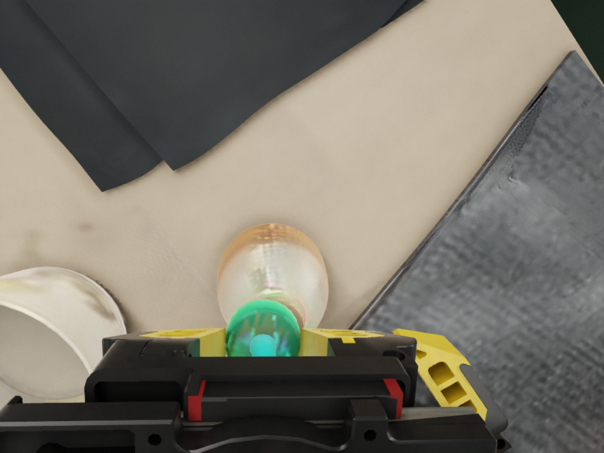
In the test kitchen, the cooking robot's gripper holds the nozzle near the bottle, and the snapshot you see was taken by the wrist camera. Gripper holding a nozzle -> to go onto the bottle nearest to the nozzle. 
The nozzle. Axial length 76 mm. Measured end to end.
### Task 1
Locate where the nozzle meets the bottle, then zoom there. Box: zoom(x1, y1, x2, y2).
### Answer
zoom(190, 260, 340, 410)
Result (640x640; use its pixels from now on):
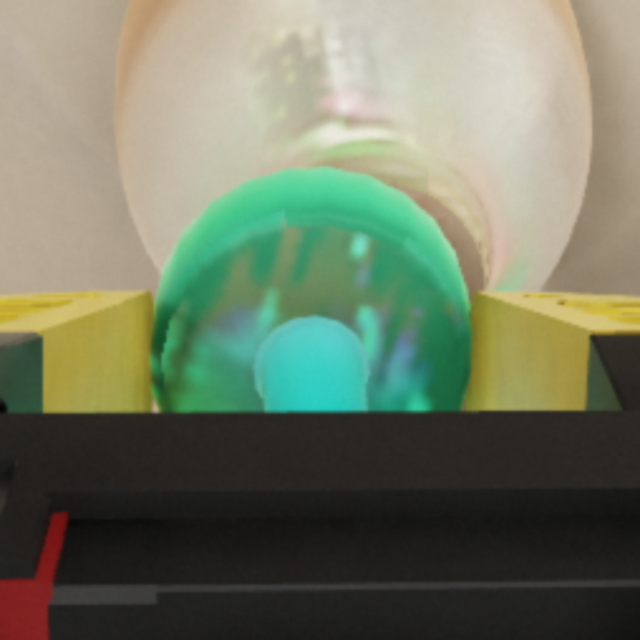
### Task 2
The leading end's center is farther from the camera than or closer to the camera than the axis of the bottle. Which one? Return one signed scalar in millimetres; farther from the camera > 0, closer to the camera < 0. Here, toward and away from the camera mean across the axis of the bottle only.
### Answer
-2.9
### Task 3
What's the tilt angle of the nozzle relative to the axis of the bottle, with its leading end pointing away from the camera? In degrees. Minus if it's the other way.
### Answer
0
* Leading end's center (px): [311, 312]
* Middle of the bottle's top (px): [374, 288]
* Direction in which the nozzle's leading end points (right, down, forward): [-0.09, -0.19, 0.98]
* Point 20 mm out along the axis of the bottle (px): [385, 372]
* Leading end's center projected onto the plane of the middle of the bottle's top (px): [309, 270]
